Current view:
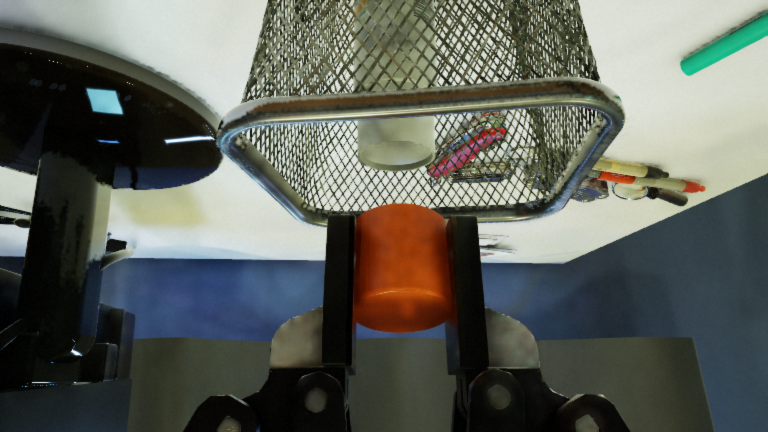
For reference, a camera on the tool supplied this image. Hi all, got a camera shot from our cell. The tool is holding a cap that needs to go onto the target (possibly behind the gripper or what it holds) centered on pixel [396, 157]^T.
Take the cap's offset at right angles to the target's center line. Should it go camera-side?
No.
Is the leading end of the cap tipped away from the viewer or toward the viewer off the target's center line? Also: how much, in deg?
away, 18.3°
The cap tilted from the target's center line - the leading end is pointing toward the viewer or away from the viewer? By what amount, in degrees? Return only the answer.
away, 18.3°
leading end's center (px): (399, 231)
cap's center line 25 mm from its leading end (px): (401, 313)
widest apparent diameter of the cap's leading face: 97 px
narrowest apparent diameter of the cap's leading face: 53 px
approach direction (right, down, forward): [-0.01, -0.96, 0.28]
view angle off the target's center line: 67.0°
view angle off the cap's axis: 56.9°
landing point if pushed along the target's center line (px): (398, 150)
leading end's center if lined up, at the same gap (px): (397, 235)
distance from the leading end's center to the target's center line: 5.4 mm
